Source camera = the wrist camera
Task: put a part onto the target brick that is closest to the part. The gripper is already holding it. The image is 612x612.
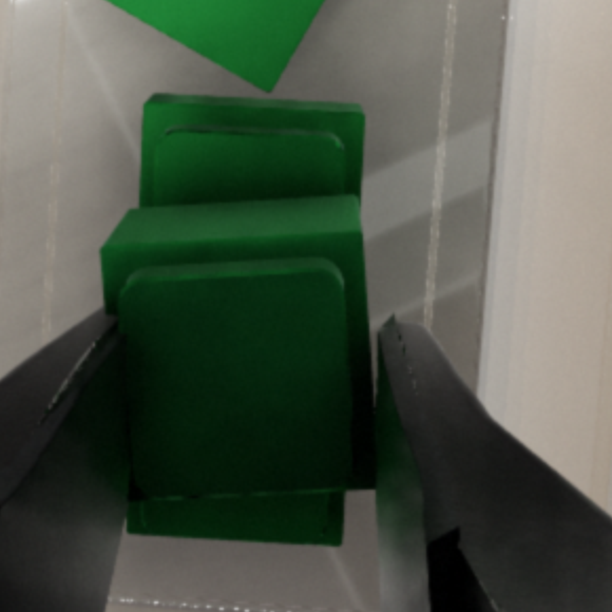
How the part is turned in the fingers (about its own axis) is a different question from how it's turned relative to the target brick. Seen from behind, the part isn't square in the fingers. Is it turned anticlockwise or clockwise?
anticlockwise

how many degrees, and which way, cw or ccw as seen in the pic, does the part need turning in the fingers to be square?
6° cw

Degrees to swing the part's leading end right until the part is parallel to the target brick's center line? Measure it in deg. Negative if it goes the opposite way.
-1

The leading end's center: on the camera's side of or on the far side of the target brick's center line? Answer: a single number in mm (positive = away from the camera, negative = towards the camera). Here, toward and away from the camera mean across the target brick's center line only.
-4.3

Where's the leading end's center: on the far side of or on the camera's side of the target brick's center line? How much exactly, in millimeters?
4.3 mm to the camera's side

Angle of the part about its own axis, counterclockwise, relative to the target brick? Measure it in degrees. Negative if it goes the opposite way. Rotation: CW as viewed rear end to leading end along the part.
7

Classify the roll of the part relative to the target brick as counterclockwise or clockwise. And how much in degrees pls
7 degrees counterclockwise

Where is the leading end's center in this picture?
[250, 314]

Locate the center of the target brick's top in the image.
[241, 340]

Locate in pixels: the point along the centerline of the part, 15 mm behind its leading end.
[242, 356]

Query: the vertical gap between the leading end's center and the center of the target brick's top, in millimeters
1.3

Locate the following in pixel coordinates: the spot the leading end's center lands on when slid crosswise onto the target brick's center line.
[241, 343]

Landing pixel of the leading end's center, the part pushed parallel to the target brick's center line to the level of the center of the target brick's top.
[250, 311]
